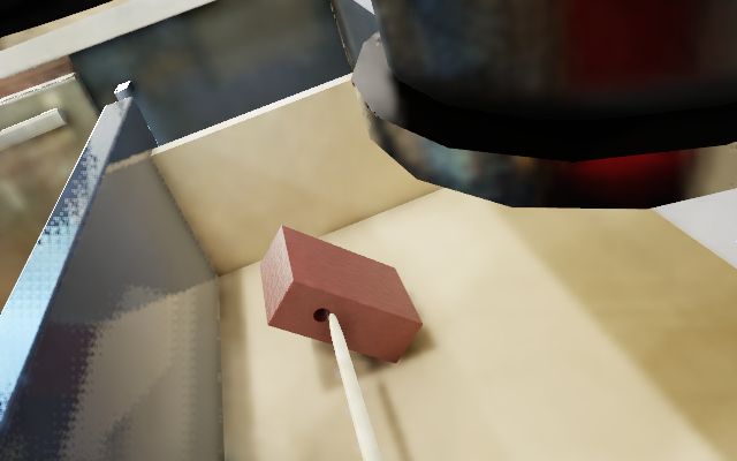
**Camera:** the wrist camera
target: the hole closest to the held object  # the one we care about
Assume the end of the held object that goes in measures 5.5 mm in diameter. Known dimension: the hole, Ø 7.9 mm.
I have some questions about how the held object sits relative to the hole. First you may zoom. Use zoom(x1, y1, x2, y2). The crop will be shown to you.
zoom(280, 260, 400, 380)
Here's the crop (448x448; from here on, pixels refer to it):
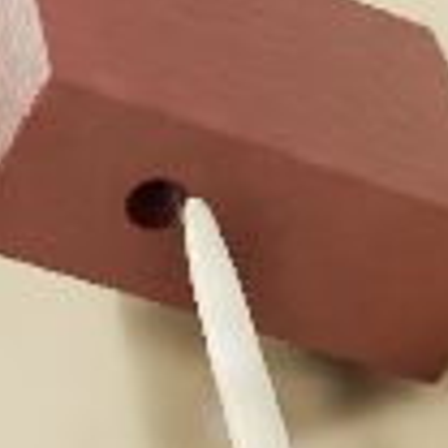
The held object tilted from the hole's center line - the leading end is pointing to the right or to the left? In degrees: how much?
0°
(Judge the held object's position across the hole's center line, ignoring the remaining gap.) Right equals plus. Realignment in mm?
-4.4 mm
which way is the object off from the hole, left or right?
right
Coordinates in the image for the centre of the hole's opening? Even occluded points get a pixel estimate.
(157, 204)
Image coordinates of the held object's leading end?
(193, 203)
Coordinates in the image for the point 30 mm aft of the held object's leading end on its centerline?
(238, 363)
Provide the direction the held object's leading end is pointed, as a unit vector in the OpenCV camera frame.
[-0.22, -0.48, 0.85]
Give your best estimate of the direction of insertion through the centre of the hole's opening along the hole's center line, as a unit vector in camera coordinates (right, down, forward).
[-0.22, -0.48, 0.85]
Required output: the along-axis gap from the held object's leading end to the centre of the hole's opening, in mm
4.5 mm
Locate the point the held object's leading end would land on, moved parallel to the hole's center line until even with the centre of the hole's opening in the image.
(187, 181)
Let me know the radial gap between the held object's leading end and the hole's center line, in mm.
4.8 mm
